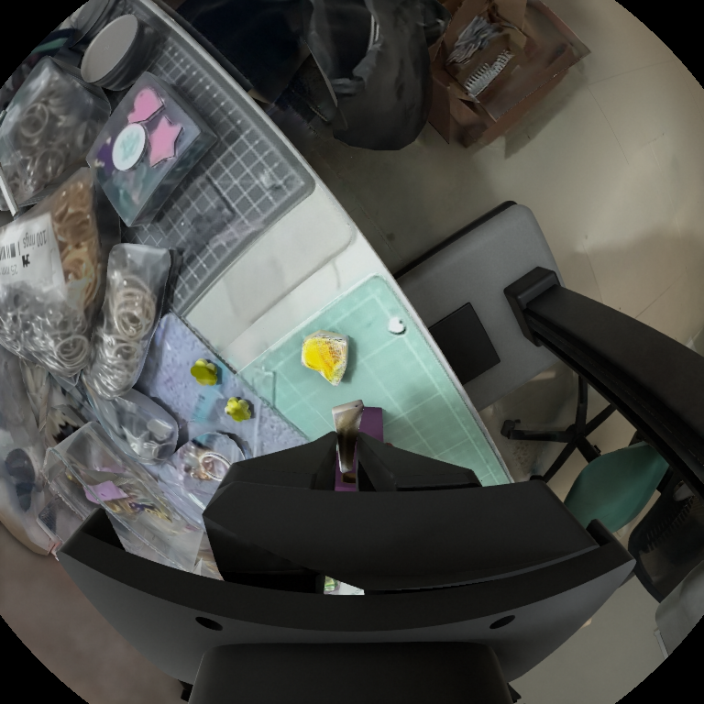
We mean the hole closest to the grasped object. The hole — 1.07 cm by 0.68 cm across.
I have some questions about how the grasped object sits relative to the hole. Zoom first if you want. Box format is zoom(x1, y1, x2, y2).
zoom(300, 390, 400, 490)
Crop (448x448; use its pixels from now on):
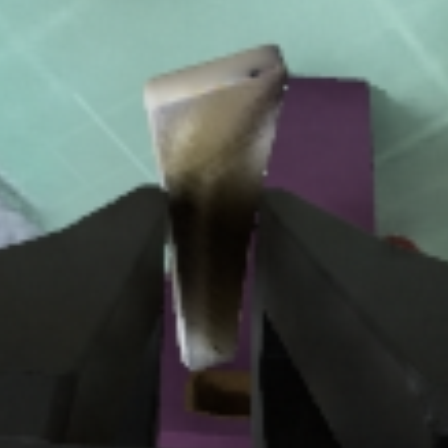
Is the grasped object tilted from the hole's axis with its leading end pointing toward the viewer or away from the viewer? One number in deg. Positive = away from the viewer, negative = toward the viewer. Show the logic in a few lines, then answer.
If it were straight, the grasped object would be seen about 45° from end-on
It's seen about 38° from end-on
Its rear end leans 45 - 38 = 7° toward the viewer, so its leading end points away from the viewer
Final answer: 7
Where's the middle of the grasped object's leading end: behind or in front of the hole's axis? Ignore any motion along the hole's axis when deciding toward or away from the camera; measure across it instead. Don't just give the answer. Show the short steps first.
Leading end at (207, 353), hole at (238, 394)
Gap along the axis ≈ 4.7 mm
Pushed straight in, it lands at (205, 382)
Its miss has a component of 10.5 px away from the viewer
Scale that way ≈ 6.26 px/mm
Offset = 10.5 / 6.26 = 1.7 mm
Final answer: Behind
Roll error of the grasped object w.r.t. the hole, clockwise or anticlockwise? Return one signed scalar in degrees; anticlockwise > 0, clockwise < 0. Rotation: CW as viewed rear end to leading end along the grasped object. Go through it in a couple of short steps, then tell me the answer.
Across its leading end, its midline runs from (180, 358) to (233, 349)
Matched to the hole, that would run from (180, 351) to (233, 355)
So it's rolled about 18° anticlockwise
Final answer: 18
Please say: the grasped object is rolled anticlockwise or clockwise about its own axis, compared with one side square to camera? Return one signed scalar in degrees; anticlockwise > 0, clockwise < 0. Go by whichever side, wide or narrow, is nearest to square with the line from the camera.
15
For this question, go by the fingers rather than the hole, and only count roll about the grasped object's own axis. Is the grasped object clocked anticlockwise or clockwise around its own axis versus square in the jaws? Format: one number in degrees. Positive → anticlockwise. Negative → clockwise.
14
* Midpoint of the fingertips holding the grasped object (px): (211, 243)
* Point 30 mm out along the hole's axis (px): (253, 191)
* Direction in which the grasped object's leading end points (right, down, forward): [-0.04, 0.86, 0.50]
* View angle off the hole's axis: 43 degrees
